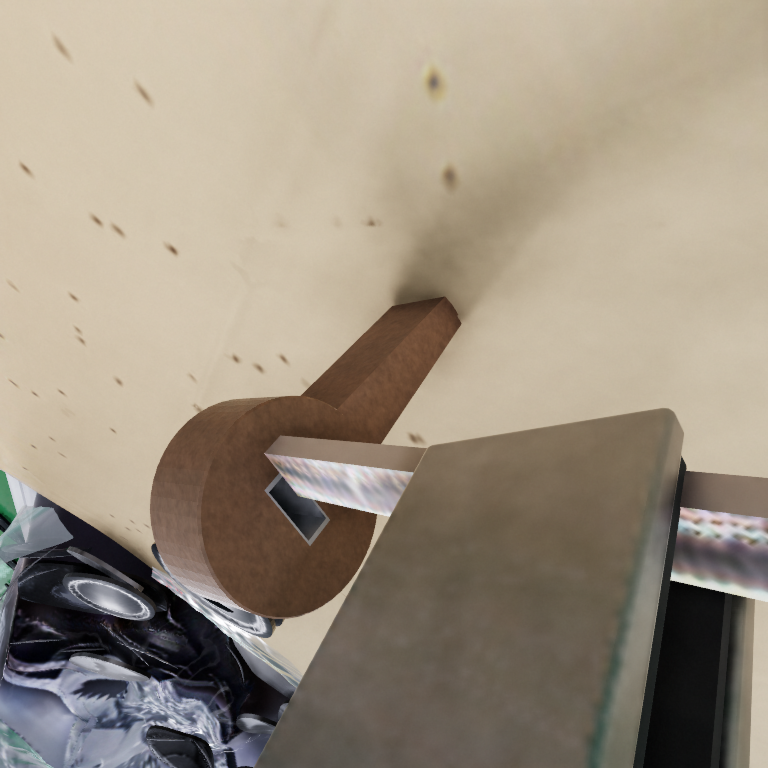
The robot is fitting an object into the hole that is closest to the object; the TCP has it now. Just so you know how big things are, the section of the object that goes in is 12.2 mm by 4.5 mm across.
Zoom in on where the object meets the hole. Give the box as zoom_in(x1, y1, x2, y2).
zoom_in(180, 290, 470, 580)
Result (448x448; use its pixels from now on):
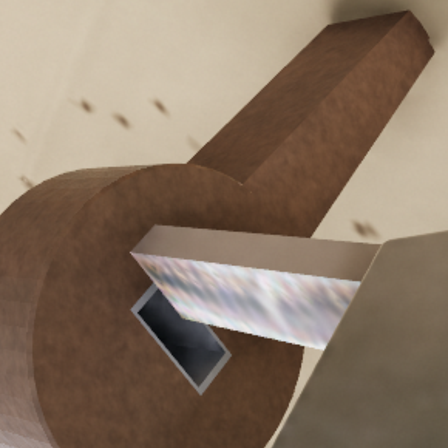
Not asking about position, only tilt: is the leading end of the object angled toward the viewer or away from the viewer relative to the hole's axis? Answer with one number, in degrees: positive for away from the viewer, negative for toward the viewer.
3
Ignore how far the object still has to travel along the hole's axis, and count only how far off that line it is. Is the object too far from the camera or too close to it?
Too close to the camera, by 5.5 mm.
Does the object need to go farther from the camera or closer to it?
Farther from the camera, by 5.5 mm.
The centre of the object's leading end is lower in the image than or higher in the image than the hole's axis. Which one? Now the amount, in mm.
7.3 mm higher
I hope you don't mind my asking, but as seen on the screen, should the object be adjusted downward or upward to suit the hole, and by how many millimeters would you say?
Downward, 7.3 mm
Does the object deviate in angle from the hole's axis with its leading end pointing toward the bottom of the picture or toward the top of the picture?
up
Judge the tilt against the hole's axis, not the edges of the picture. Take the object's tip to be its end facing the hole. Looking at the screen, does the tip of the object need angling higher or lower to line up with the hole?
Lower
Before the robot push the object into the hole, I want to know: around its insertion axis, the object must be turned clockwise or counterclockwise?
Clockwise
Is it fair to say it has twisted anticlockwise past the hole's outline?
Yes
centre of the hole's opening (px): (182,333)
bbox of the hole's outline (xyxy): [137, 277, 225, 387]
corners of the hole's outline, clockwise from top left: (166,277), (225,352), (198,387), (137,312)
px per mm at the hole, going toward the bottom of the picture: 8.1
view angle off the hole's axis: 37°
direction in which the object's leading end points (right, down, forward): [-0.63, 0.00, 0.78]
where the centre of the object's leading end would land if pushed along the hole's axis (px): (153,270)
